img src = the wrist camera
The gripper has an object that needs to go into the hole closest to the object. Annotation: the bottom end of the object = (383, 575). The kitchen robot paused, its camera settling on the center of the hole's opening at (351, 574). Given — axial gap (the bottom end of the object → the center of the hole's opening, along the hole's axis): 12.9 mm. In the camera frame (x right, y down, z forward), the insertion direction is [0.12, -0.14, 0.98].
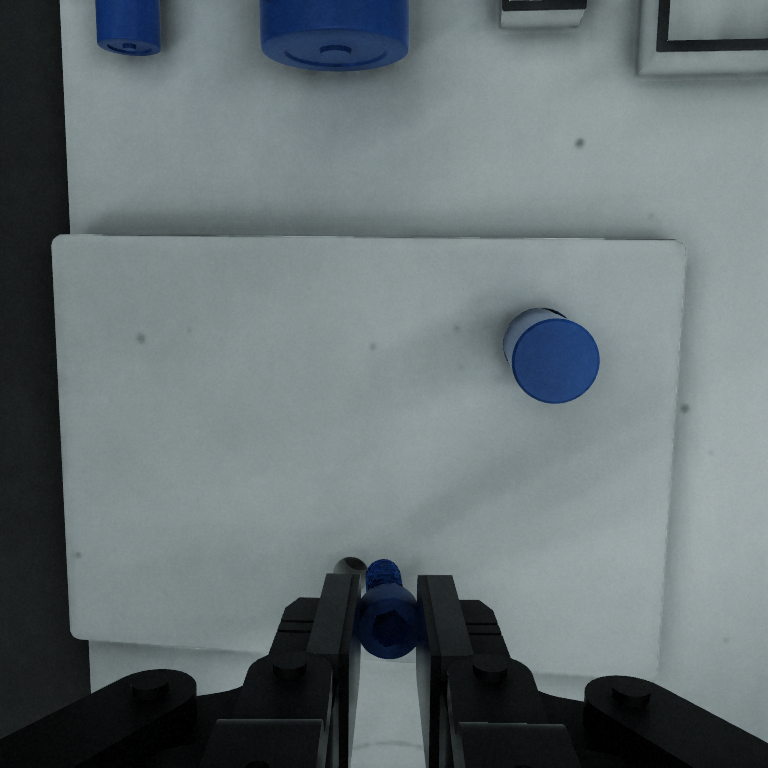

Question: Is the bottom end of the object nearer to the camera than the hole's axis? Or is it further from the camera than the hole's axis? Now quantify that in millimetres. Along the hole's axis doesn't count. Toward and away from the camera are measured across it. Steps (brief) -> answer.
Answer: Leading end at (383, 575), hole at (351, 574)
Gap along the axis ≈ 12.9 mm
Pushed straight in, it lands at (389, 555)
Its miss has a component of 31.4 px nearer to the camera
Scale that way ≈ 3.8 px/mm
Offset = 31.4 / 3.8 = 8.3 mm
=> nearer, 8.3 mm
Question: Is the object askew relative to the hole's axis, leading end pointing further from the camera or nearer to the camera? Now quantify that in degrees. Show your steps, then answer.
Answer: Leading end at (383, 575)
20 mm back along its center line: (387, 612)
If it were straight, that would be at (371, 613)
The difference has a component of 6.0 px nearer to the camera
At about 4.57 px/mm, that's 6.0 / 4.57 = 1.3 mm
Its back end leans asin(1.3 / 20) = 4° that way, so its leading end points further from the camera
=> further, 4 deg
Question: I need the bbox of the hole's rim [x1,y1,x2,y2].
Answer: [333, 557, 368, 591]
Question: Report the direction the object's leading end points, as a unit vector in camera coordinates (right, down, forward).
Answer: [-0.05, -0.13, 0.99]
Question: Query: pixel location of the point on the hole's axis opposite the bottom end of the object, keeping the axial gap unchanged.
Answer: (342, 596)
